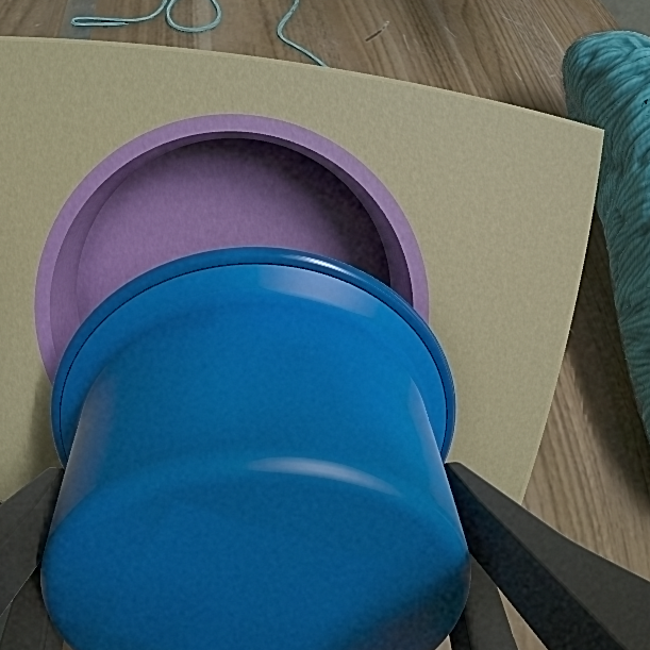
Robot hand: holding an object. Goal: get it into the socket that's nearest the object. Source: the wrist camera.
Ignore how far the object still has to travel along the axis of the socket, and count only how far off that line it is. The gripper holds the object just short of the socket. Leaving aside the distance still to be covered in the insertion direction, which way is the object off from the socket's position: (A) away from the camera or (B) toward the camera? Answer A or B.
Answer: A
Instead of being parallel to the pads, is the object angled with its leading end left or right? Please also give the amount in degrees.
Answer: Right, 0.3°
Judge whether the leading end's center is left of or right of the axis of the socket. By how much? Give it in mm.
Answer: Right, 6 mm
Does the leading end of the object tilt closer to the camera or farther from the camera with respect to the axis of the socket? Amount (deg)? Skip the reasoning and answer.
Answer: Closer, 15.0°
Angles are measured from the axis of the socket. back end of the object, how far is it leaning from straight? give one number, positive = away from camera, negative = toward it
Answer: +15.0°
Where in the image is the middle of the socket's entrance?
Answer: [230, 320]
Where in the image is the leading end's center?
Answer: [253, 436]
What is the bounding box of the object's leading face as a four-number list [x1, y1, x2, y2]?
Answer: [53, 245, 453, 566]
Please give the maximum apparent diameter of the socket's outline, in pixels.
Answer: 363 px
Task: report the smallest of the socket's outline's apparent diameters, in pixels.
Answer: 353 px
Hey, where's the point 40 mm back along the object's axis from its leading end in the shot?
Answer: [256, 594]
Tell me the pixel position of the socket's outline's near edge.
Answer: [237, 131]
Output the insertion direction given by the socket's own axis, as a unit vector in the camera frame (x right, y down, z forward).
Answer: [0.01, -0.22, 0.98]
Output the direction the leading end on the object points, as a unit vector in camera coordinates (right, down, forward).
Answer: [0.00, -0.46, 0.89]
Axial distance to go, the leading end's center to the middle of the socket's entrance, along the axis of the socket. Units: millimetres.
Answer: Unclear when looking along the axis: roughly 11 to 27 mm. A look from the side would settle it.
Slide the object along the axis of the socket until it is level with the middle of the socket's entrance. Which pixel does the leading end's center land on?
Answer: [253, 402]
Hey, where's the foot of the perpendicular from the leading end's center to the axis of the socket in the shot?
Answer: [227, 342]
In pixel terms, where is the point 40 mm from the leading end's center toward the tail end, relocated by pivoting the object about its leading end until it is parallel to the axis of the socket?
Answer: [255, 543]
